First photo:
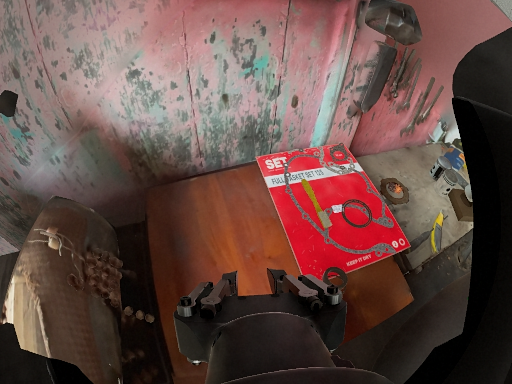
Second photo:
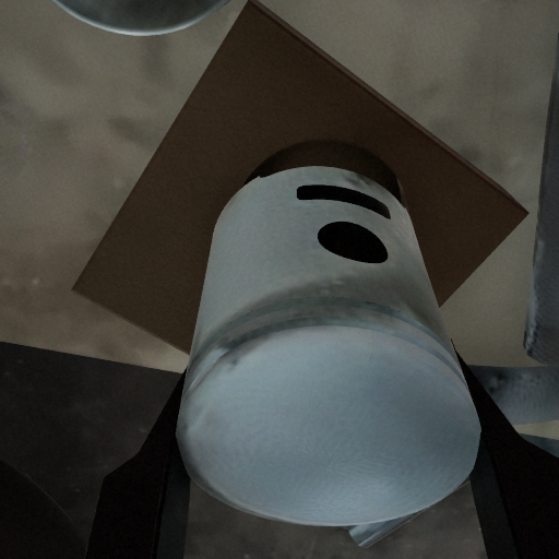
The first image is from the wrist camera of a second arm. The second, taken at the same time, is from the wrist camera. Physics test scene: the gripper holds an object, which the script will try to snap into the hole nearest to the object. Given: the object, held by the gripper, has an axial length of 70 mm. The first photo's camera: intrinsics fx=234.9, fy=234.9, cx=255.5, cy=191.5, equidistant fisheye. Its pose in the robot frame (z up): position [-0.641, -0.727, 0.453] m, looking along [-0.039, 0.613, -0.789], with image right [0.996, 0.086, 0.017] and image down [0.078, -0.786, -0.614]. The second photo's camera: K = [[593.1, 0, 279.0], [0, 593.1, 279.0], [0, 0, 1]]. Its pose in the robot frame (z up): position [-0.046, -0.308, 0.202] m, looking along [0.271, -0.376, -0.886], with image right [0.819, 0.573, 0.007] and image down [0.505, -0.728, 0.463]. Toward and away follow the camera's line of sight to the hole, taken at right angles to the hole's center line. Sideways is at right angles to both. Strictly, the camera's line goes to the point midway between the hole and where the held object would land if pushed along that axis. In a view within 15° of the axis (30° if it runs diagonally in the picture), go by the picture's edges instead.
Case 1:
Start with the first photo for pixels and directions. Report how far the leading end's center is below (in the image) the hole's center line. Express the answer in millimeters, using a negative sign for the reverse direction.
-3.3
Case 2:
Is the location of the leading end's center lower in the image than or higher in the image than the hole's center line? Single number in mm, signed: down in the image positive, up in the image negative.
-3.3
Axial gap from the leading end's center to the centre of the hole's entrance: 24.7 mm
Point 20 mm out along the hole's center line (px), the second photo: (323, 256)
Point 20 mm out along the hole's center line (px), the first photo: (469, 195)
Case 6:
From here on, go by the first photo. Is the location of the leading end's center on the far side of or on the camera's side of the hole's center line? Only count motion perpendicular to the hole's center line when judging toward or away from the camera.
Camera's side
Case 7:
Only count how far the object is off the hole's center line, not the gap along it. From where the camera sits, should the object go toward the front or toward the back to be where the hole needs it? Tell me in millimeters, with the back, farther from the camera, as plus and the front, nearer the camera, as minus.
+4.2 mm
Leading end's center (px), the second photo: (310, 251)
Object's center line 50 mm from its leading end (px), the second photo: (321, 387)
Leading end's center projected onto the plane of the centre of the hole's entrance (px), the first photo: (465, 199)
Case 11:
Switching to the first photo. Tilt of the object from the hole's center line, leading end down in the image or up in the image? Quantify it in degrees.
Up, 10.4°
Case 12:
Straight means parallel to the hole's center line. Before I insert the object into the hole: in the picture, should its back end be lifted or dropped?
Lifted
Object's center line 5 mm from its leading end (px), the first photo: (470, 194)
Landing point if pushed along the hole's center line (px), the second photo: (306, 218)
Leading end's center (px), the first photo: (469, 194)
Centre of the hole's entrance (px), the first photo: (466, 199)
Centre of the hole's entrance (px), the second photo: (318, 229)
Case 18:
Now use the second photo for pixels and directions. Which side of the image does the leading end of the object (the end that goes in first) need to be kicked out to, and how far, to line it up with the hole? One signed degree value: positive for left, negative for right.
1.9°
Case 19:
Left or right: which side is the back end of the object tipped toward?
Left
